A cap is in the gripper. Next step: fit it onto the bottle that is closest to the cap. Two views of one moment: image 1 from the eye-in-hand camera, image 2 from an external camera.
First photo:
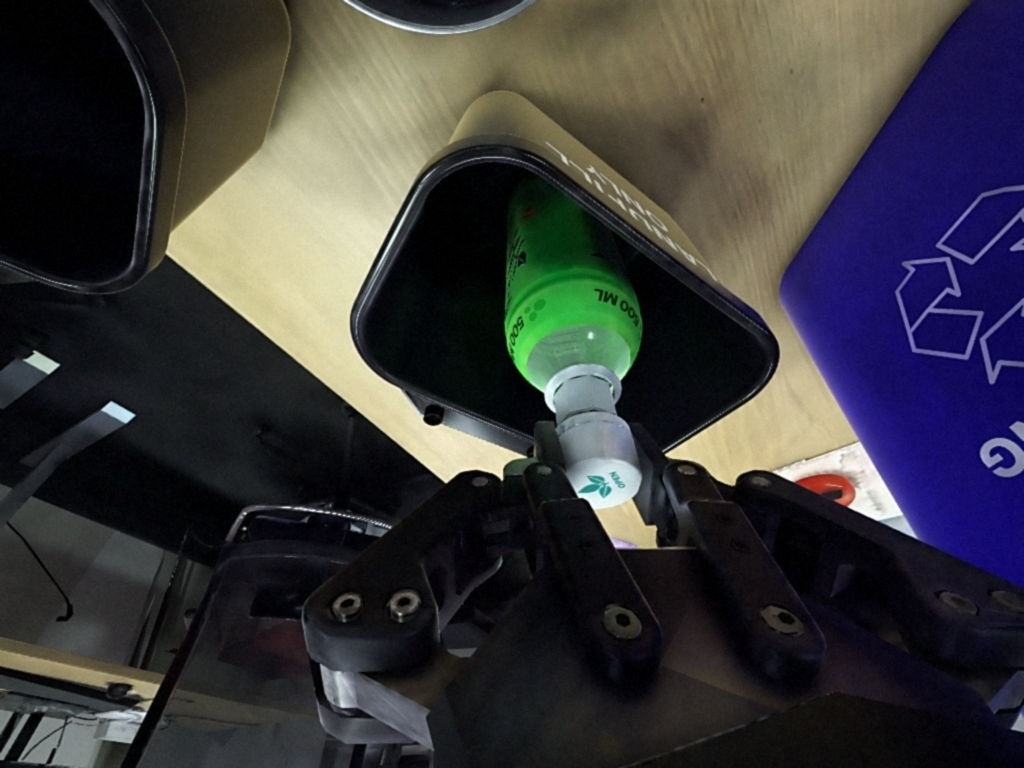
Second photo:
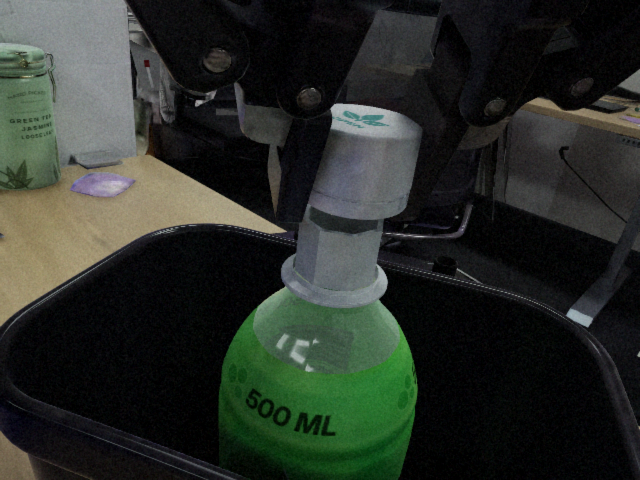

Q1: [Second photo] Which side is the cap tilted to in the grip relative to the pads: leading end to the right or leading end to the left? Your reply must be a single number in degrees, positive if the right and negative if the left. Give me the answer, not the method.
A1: 0

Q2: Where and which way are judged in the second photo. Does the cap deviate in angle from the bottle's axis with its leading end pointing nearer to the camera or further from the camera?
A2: Further

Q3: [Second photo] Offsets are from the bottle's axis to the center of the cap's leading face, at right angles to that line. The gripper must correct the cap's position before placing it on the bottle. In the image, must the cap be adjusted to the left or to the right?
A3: To the left

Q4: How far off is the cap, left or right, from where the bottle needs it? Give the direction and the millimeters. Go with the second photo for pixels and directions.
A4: 1.7 mm right

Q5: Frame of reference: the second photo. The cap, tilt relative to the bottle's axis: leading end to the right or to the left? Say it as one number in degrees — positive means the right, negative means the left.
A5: 0

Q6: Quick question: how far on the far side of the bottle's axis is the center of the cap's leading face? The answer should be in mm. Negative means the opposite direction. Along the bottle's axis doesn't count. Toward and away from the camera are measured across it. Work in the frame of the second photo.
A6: -2.4

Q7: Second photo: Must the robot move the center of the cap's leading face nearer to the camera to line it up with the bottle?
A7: No

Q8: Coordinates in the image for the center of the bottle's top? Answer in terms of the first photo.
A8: (588, 428)

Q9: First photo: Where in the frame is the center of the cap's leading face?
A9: (590, 439)

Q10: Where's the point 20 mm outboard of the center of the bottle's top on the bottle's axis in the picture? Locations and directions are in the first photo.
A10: (595, 471)

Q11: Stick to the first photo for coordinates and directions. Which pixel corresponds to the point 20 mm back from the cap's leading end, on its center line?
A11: (598, 484)

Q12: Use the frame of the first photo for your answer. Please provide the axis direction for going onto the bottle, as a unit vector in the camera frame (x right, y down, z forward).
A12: [0.00, -0.69, 0.72]

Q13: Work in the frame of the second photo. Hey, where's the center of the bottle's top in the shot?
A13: (342, 216)

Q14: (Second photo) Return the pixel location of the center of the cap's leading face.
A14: (352, 195)

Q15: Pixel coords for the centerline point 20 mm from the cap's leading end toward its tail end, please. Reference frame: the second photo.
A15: (364, 121)

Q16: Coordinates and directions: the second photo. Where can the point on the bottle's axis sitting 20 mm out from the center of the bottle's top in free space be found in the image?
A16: (353, 147)

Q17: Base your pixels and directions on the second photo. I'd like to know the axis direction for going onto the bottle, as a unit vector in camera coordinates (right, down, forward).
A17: [-0.11, 0.88, 0.45]

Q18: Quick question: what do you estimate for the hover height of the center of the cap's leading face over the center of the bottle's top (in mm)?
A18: 7.7 mm

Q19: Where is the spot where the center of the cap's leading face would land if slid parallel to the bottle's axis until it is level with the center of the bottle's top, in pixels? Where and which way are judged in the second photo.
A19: (348, 220)

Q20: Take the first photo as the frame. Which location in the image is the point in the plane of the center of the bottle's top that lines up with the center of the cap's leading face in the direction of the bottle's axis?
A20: (587, 423)
